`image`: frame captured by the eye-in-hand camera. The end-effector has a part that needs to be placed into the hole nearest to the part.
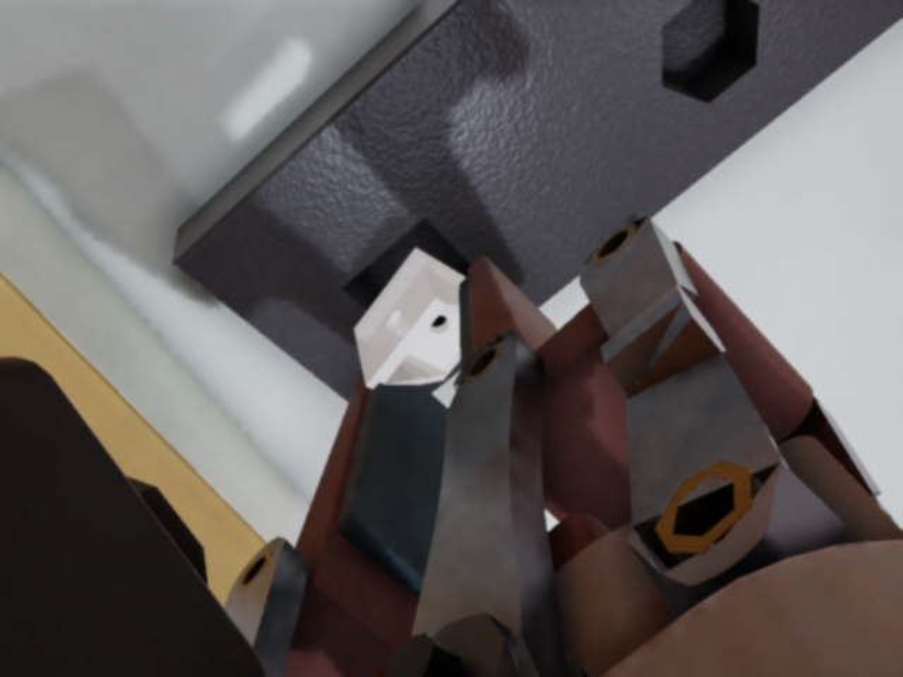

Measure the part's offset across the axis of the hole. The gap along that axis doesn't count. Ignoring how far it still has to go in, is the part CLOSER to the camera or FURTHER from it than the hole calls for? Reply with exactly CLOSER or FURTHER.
FURTHER
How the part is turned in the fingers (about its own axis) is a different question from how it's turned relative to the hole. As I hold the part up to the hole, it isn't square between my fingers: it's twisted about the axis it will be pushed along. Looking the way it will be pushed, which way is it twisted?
Counterclockwise
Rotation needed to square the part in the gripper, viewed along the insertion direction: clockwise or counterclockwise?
Clockwise
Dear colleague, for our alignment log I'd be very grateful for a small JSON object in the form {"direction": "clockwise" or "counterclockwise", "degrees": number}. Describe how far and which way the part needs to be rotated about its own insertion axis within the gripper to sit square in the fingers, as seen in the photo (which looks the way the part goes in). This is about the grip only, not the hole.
{"direction": "clockwise", "degrees": 9}
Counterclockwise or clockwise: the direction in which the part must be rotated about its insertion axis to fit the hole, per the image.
clockwise
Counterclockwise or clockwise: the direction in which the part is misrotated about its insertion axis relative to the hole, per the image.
counterclockwise
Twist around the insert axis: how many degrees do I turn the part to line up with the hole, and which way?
13°, clockwise
